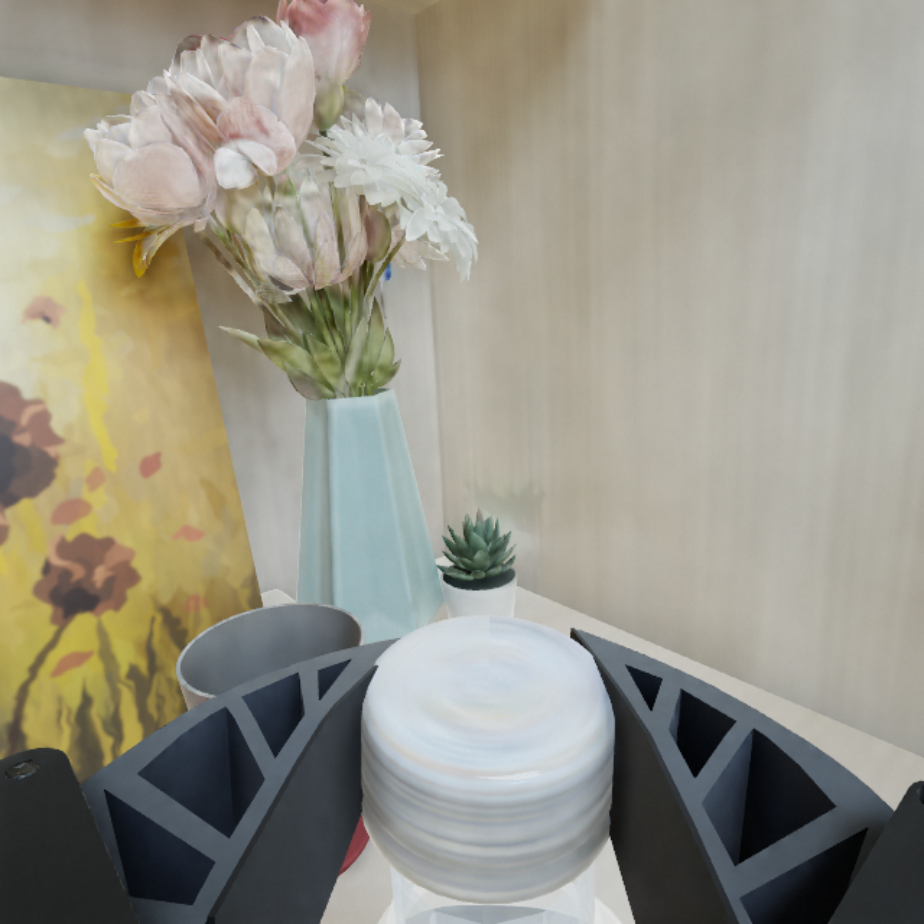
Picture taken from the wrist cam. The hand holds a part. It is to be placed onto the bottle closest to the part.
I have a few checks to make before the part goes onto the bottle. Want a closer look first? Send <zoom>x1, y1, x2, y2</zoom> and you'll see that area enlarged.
<zoom>280, 514, 690, 924</zoom>
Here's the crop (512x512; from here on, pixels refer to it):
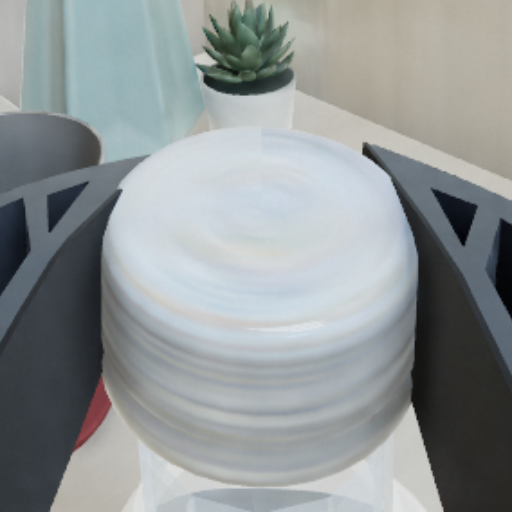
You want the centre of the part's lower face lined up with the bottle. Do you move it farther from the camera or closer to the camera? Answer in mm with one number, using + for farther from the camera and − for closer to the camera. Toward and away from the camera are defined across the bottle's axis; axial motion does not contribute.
1.9
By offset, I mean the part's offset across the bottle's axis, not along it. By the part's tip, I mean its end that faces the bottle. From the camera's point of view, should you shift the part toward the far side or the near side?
The far side
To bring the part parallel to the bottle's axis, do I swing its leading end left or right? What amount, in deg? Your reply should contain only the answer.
3° right
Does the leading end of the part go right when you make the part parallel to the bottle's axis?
yes
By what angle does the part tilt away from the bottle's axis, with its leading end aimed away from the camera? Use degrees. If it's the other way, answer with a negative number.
5
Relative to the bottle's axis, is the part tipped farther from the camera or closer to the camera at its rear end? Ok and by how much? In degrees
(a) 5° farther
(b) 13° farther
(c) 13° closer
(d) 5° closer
d
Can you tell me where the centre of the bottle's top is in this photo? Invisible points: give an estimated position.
(261, 401)
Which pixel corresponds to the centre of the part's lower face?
(258, 339)
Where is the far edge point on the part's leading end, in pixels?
(253, 233)
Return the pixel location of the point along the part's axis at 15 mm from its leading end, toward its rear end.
(259, 245)
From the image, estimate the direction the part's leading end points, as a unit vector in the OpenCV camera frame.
[0.00, 0.94, 0.33]
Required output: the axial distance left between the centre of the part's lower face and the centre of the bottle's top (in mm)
11.8
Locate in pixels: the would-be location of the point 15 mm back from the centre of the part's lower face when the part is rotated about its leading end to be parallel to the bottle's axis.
(253, 239)
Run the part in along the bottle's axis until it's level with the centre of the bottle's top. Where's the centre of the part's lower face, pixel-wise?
(261, 413)
